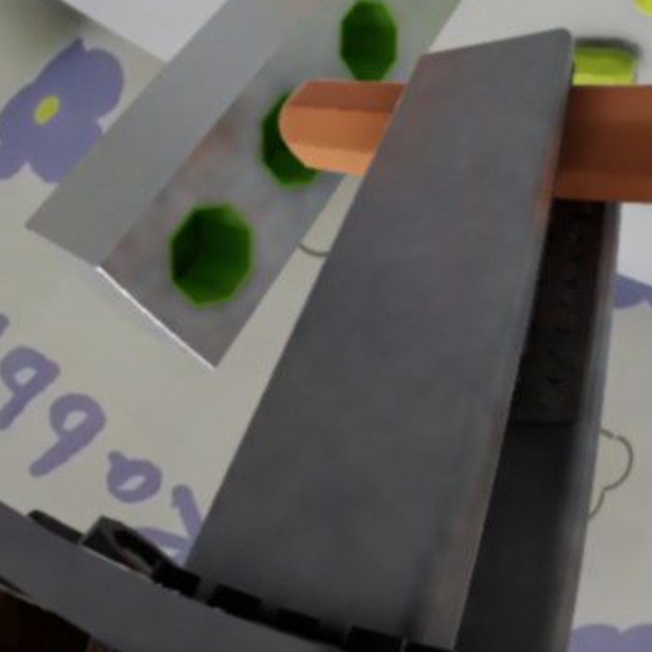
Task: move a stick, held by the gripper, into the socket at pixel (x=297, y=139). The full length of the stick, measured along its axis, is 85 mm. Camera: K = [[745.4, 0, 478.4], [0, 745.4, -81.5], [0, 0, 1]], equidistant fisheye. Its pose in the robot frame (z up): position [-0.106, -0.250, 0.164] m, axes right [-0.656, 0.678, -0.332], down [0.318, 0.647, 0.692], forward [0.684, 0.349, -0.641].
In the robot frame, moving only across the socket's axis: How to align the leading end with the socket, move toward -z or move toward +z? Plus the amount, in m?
-z, 0.0026 m
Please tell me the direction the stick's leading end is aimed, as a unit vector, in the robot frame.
[0.95, -0.30, 0.00]
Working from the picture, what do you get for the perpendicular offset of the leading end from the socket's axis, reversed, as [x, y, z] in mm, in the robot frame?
[4.1, 12.7, -2.6]
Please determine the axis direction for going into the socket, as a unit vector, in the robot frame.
[0.95, -0.31, 0.00]
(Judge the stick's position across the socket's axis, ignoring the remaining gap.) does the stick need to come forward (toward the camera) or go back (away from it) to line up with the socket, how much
back, 13.0 mm
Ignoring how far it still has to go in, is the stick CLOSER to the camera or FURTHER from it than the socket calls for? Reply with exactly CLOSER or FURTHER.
CLOSER
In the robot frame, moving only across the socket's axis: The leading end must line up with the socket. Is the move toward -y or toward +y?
+y
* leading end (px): (298, 120)
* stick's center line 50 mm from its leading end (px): (512, 137)
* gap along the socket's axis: 0.0139 m
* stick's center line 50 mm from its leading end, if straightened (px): (513, 139)
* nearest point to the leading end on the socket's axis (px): (341, 145)
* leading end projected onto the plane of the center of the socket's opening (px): (255, 115)
